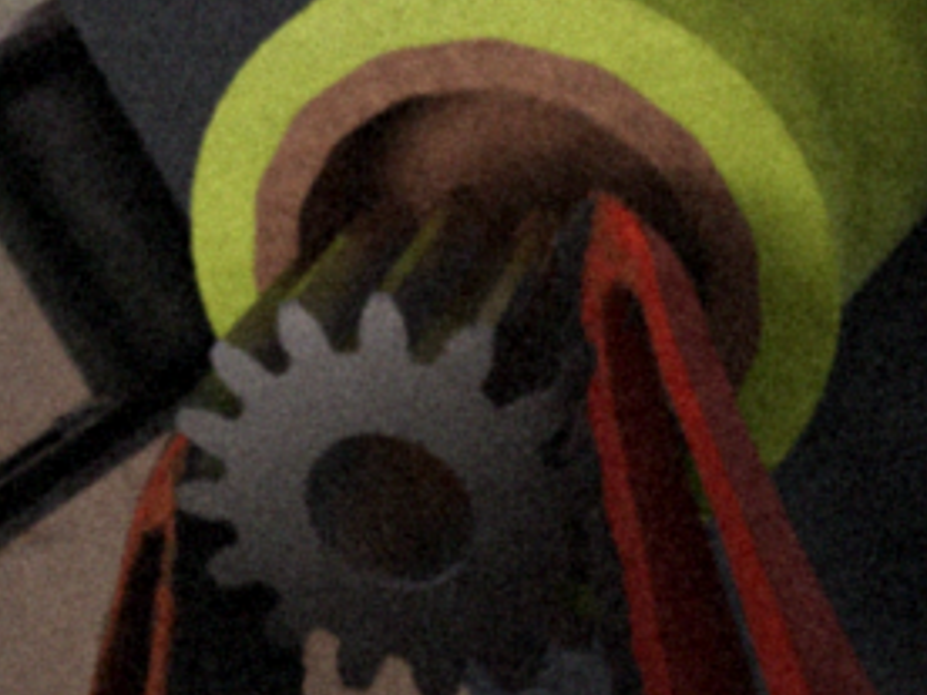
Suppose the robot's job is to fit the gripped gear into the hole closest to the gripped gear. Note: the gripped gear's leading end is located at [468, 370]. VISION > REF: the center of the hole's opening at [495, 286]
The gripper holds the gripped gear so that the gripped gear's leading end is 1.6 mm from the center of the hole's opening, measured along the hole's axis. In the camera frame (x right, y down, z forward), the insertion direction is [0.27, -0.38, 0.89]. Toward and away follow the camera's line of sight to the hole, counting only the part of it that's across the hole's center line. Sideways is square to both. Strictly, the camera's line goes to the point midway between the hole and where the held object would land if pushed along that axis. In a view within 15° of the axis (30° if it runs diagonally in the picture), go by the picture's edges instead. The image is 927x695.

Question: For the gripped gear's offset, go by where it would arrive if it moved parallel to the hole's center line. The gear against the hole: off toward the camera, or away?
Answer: away
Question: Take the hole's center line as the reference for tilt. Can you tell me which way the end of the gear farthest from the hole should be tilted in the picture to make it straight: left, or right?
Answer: Right
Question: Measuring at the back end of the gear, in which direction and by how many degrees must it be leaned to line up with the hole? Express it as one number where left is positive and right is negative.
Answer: -1.9°
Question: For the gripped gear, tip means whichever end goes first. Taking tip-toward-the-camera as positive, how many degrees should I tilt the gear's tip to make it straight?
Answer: 2.1 degrees
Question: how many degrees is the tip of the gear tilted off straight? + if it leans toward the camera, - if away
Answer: -2.1°
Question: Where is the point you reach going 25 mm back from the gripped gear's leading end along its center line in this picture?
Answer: [390, 510]
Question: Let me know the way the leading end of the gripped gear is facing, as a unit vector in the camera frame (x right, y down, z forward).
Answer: [0.28, -0.33, 0.90]
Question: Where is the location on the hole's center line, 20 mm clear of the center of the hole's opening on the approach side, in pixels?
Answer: [441, 394]
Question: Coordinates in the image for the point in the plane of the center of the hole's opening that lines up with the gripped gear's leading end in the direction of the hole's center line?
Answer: [472, 362]
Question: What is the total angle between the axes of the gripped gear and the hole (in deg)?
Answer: 2.8°
